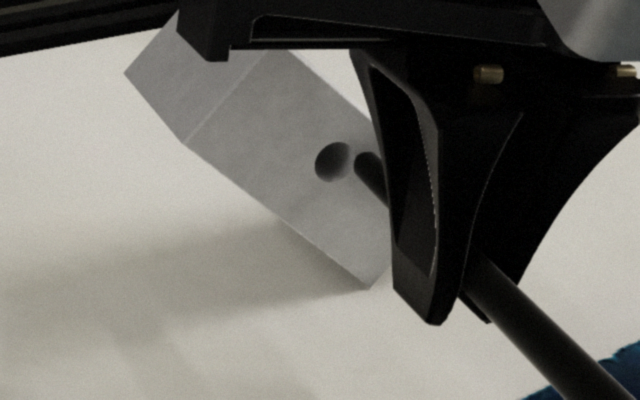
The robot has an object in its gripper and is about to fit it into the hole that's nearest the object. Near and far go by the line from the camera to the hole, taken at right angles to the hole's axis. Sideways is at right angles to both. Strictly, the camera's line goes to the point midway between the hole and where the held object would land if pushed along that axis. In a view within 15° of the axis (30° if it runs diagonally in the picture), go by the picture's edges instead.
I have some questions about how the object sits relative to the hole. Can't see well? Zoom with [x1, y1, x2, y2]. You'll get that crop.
[270, 60, 430, 220]
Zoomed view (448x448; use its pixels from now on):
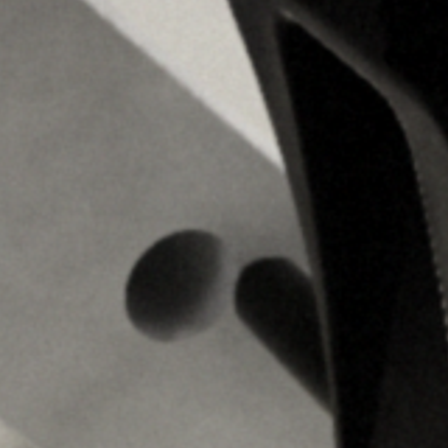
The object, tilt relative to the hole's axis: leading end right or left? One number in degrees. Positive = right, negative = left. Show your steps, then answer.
Leading end at (254, 277)
10 mm back along its center line: (297, 320)
If it were straight, that would be at (297, 320)
The difference has a component of 0.5 px left
At about 10.02 px/mm, that's 0.5 / 10.02 = 0.0 mm
Its back end leans asin(0.0 / 10) = 0° that way
=> 0
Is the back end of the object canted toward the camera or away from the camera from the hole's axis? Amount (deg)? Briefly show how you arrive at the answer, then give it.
If it were straight, the object would be seen about 37° from end-on
It's seen about 37° from end-on
Its back end leans 37 - 37 = 0°
=> 0°
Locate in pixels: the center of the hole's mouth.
(181, 286)
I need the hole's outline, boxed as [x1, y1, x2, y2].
[124, 229, 237, 342]
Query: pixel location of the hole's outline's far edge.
(216, 321)
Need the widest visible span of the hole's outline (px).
124 px
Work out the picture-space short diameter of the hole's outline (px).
99 px
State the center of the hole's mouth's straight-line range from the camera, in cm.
51.1 cm
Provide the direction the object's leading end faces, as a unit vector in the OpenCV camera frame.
[-0.41, -0.45, 0.80]
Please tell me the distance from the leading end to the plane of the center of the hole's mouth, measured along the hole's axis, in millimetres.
1.9 mm
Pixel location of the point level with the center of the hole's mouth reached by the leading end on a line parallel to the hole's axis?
(246, 269)
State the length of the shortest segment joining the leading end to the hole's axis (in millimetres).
7.3 mm
